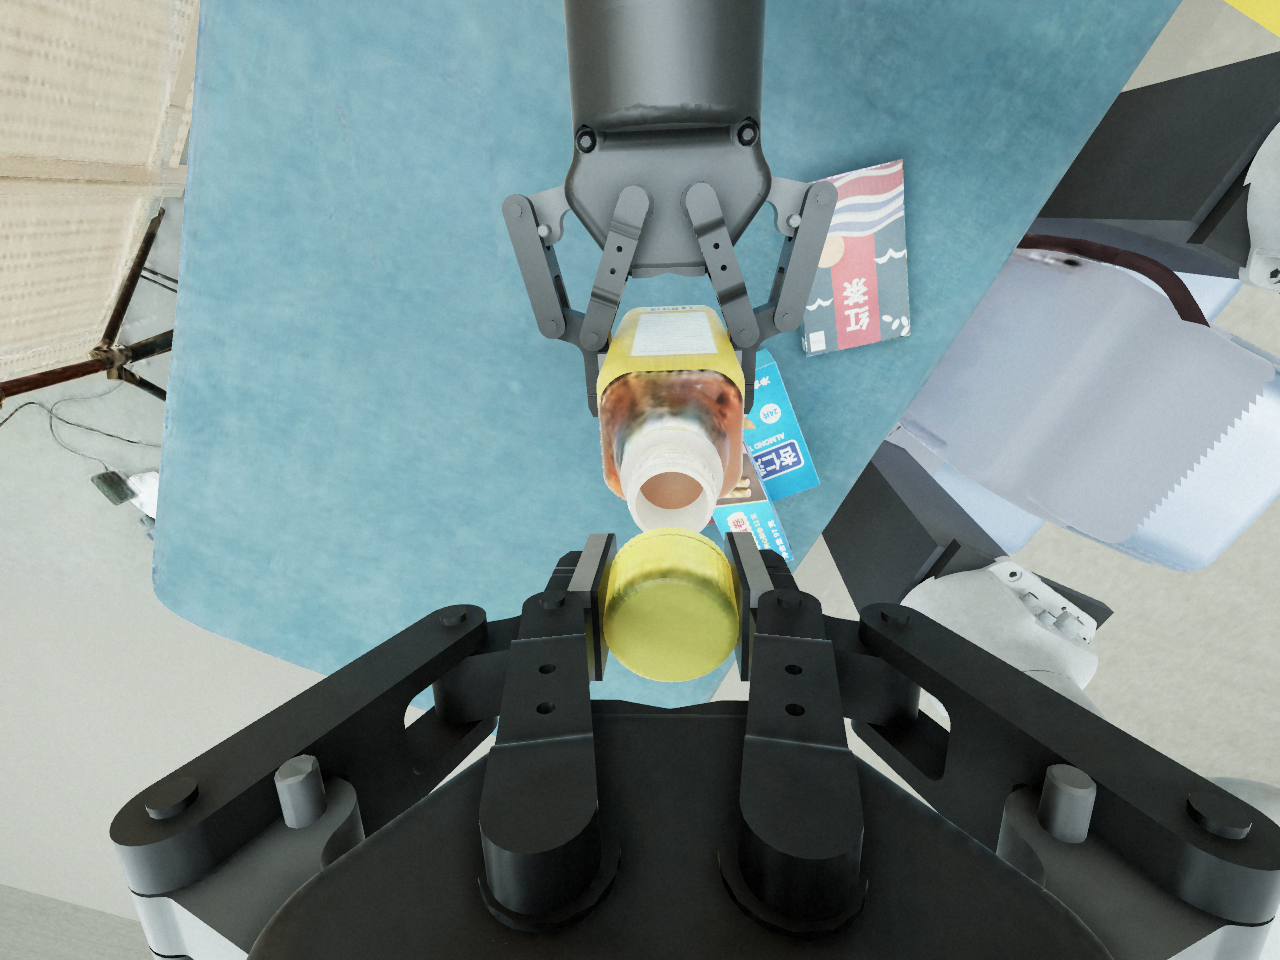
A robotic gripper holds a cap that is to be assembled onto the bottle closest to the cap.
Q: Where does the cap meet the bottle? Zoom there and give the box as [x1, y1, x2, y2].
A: [540, 390, 830, 680]
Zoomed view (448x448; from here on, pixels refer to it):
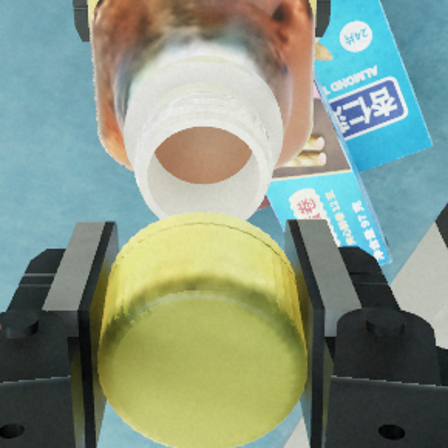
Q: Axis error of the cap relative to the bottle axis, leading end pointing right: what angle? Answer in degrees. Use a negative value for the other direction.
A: 0
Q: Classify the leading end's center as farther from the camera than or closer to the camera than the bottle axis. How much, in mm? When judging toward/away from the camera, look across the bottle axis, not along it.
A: farther, 6.0 mm
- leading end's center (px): (201, 290)
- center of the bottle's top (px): (203, 177)
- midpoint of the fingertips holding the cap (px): (201, 286)
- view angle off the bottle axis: 27 degrees
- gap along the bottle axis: 28.8 mm
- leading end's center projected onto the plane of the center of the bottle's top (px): (201, 205)
